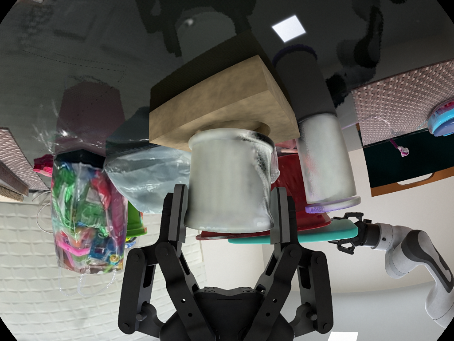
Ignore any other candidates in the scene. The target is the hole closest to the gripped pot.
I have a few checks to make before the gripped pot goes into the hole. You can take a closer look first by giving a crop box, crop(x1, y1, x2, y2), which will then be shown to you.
crop(160, 50, 360, 250)
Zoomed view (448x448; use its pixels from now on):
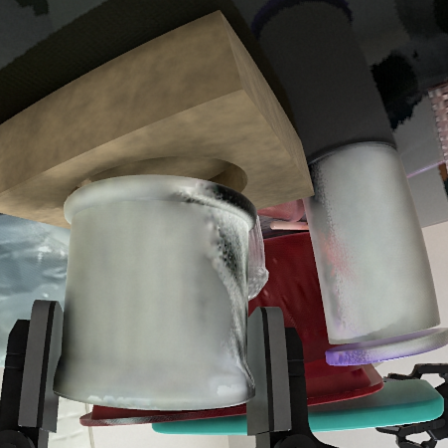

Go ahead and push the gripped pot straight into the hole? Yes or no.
No. Tilt the gripped pot's rear end 10° right, pivoting on its leading end. Shift the gripped pot 7.4 mm farther from the camera. Then push it straight in.
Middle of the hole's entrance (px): x=157, y=196
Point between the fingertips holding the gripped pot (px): x=156, y=319
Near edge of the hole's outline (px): x=152, y=157
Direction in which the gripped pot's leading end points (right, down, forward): [0.05, -0.99, 0.16]
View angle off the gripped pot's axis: 72°
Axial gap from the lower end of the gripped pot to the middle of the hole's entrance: 7.4 mm
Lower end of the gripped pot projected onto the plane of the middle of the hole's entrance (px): x=157, y=189
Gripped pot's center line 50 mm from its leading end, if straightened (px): x=180, y=358
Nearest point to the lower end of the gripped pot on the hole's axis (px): x=160, y=215
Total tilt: 10°
